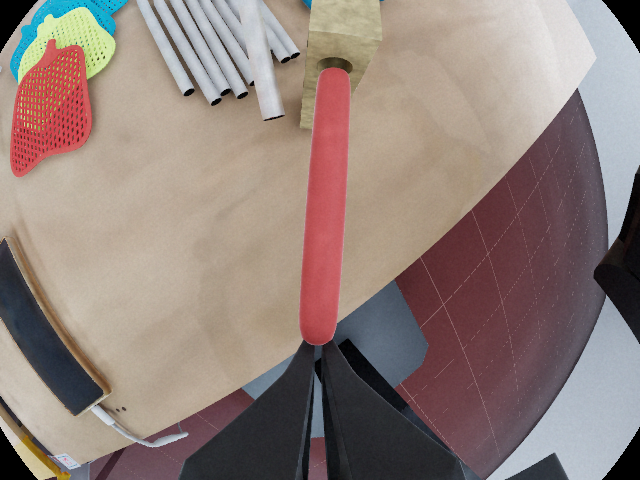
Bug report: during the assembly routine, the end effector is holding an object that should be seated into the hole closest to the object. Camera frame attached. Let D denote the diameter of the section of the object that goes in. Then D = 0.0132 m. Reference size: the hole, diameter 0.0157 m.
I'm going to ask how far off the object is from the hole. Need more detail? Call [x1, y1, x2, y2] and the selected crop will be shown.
[220, 0, 430, 210]
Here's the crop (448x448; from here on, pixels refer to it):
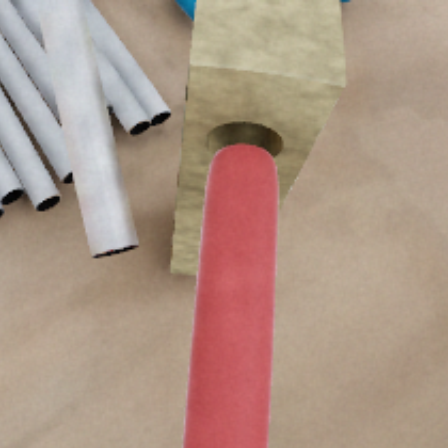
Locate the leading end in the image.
[244, 160]
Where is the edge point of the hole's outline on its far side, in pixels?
[243, 163]
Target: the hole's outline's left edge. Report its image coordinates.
[204, 142]
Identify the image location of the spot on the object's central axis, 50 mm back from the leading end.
[227, 418]
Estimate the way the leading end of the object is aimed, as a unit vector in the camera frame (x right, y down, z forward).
[0.07, -1.00, -0.01]
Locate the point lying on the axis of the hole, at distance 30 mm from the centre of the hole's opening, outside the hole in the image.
[237, 275]
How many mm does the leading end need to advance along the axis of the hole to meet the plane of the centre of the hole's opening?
7.7 mm
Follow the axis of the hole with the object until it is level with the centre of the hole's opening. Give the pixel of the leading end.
[245, 128]
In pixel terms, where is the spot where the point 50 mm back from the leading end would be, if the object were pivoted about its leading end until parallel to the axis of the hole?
[231, 420]
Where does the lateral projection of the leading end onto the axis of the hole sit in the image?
[242, 174]
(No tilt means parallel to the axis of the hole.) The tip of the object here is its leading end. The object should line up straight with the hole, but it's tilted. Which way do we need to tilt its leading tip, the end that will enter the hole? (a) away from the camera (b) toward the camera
b
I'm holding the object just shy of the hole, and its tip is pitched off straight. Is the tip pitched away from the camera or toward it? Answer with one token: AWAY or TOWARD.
AWAY
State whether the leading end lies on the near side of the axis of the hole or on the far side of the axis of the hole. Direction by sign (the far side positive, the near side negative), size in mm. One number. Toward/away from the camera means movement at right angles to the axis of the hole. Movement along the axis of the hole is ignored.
-5.5
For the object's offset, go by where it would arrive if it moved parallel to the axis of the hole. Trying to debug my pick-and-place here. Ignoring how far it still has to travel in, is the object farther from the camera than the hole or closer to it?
Closer
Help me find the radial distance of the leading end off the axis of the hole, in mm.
5.5 mm
